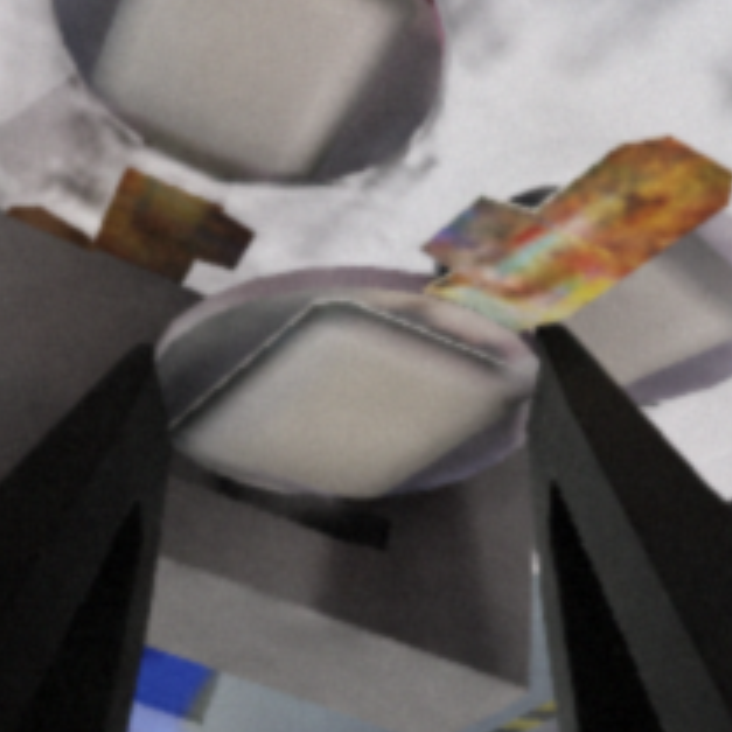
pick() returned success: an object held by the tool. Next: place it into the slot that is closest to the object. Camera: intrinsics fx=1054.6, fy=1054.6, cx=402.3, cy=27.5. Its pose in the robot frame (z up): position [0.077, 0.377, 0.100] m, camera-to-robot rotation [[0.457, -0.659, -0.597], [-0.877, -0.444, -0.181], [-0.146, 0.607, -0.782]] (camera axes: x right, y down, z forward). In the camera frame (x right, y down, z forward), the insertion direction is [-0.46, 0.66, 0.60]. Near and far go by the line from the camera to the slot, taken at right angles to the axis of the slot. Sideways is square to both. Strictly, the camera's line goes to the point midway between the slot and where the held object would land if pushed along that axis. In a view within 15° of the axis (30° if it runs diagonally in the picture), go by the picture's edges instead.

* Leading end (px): (249, 474)
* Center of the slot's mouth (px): (243, 483)
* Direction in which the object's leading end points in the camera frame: [-0.58, 0.60, 0.55]
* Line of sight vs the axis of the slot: 30°
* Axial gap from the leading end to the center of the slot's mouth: 2.2 mm
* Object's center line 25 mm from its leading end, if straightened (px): (341, 373)
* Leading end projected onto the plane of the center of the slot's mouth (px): (242, 482)

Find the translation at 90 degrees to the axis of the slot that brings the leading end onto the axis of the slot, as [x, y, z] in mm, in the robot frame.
[0.0, -0.1, 0.1]

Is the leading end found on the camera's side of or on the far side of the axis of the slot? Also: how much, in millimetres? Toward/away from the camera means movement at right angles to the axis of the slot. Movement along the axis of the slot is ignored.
0.0 mm

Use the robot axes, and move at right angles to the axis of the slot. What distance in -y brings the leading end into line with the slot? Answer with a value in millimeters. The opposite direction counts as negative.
0.1

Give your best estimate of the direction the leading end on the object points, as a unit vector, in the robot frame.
[-0.99, 0.14, 0.02]

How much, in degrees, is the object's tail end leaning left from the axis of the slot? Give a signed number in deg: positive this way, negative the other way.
-7

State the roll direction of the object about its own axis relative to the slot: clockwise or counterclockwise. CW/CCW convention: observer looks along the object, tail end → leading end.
Counterclockwise
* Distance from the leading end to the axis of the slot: 0.2 mm
